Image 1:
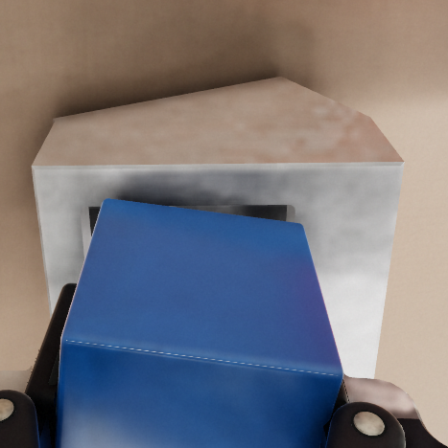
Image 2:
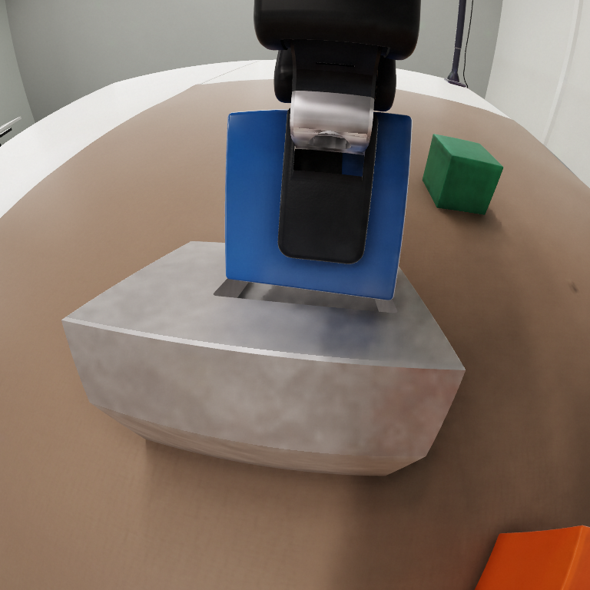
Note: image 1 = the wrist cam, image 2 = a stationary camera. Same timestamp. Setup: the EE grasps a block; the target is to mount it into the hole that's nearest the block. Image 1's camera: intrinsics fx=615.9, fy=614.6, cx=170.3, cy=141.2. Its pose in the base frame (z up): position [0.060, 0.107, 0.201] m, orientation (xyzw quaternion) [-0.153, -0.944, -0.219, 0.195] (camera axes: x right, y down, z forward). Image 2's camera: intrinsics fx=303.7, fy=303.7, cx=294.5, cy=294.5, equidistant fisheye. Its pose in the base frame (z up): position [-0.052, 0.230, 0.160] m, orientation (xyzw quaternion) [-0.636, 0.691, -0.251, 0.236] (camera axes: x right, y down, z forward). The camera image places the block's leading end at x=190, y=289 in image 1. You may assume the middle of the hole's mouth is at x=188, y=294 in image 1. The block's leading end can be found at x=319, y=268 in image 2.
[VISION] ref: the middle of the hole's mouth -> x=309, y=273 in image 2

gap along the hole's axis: 3 mm
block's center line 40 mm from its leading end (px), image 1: x=186, y=416
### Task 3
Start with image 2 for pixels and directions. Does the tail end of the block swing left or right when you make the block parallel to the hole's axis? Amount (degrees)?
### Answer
right, 0.6 deg
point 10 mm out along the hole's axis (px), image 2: x=311, y=246
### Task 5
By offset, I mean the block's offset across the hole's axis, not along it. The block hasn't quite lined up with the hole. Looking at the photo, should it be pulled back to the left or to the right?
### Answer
It should be pulled back to the left.
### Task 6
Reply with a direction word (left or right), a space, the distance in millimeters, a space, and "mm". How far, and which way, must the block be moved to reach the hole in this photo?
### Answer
left 3 mm
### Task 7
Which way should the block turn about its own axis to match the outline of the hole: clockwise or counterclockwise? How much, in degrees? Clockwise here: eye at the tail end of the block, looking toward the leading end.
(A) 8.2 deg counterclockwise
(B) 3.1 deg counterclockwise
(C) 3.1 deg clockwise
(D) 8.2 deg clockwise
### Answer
A
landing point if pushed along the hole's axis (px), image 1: x=190, y=283
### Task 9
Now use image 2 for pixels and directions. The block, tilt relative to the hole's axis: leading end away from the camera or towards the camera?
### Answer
towards
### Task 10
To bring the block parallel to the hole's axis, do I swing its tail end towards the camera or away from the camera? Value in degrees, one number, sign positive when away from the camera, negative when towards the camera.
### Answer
-1.6
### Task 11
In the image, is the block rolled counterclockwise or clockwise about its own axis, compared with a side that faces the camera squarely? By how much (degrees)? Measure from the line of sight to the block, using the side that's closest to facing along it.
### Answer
clockwise, 8.8 deg
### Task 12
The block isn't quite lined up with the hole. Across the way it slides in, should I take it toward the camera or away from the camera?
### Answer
away
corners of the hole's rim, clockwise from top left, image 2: x=254, y=250, x=373, y=260, x=398, y=313, x=211, y=295
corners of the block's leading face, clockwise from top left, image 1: x=103, y=195, x=304, y=221, x=267, y=373, x=89, y=350
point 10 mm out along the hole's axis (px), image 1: x=188, y=319
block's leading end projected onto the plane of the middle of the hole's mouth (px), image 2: x=319, y=275
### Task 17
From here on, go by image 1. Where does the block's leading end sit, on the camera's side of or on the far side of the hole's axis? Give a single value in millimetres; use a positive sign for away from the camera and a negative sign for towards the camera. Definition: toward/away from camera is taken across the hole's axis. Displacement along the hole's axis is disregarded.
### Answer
-3
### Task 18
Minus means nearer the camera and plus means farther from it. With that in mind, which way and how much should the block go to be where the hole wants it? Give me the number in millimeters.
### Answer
+3 mm
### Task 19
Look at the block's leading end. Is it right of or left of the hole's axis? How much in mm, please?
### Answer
right, 1 mm
